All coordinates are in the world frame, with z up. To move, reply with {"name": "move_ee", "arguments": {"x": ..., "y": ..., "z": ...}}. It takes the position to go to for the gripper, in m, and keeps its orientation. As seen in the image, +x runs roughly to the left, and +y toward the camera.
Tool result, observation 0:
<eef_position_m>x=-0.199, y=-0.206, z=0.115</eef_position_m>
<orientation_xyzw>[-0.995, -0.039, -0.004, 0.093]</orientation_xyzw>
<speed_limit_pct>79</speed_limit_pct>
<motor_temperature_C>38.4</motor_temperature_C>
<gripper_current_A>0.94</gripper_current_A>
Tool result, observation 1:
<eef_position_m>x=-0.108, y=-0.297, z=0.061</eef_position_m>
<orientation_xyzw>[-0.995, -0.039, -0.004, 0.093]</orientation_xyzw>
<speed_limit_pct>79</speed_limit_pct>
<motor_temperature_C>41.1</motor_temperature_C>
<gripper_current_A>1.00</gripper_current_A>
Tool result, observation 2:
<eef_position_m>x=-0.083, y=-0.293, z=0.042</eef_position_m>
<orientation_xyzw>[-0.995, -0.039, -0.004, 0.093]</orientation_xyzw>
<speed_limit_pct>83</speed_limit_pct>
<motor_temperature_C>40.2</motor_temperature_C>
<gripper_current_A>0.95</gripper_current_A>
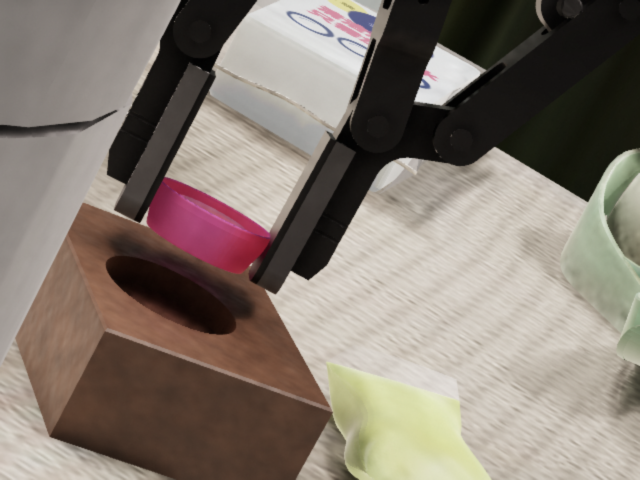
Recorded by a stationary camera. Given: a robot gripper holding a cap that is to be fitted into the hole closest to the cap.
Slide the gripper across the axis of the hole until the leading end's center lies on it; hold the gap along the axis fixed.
{"name": "move_ee", "arguments": {"x": -0.084, "y": -0.275, "z": 0.042}}
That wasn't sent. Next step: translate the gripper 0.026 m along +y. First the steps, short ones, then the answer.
Now at x=-0.083, y=-0.293, z=0.042
Move by x=0.000, y=0.026, z=0.000
x: -0.083 + 0.000 = -0.083
y: -0.293 + 0.026 = -0.267
z: 0.042 + 0.000 = 0.042
Answer: {"name": "move_ee", "arguments": {"x": -0.083, "y": -0.267, "z": 0.042}}
